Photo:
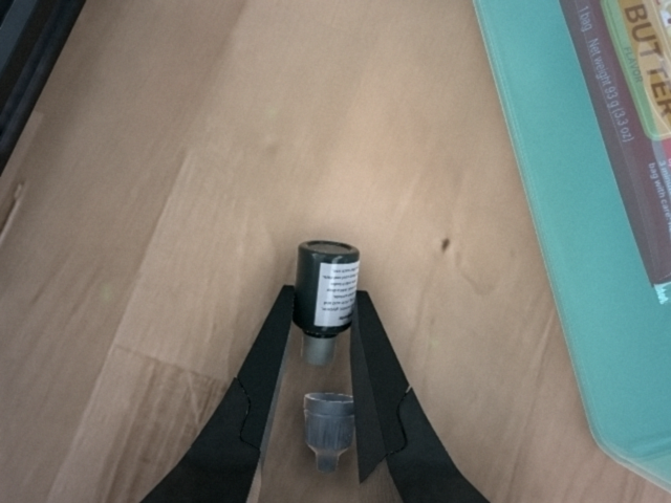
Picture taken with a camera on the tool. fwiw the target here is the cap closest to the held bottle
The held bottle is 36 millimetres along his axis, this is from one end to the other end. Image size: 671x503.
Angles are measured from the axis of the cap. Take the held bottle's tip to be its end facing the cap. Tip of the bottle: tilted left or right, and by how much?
Left by 2°

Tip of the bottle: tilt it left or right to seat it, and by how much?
Right by 2°

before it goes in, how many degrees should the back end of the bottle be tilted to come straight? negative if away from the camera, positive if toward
-22°

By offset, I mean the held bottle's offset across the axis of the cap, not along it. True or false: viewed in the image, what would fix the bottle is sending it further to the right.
True

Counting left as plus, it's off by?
5.4 mm

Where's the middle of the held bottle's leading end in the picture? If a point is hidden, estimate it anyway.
[317, 356]

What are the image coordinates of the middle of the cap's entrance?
[332, 397]

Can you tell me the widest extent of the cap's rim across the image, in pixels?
46

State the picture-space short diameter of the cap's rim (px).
8

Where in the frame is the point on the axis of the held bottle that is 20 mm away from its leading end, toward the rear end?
[324, 297]

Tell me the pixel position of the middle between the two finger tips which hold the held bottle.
[323, 294]

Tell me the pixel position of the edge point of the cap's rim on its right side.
[355, 399]

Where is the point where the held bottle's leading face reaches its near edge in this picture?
[316, 364]

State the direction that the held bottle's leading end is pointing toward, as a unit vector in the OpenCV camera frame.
[-0.10, 0.96, 0.24]

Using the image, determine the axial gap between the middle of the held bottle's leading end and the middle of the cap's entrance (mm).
12.1

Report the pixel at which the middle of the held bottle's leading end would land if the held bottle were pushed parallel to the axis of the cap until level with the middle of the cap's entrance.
[314, 396]

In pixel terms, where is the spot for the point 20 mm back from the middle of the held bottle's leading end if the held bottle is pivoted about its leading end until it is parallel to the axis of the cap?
[323, 293]

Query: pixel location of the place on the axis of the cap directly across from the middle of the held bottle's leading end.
[335, 358]
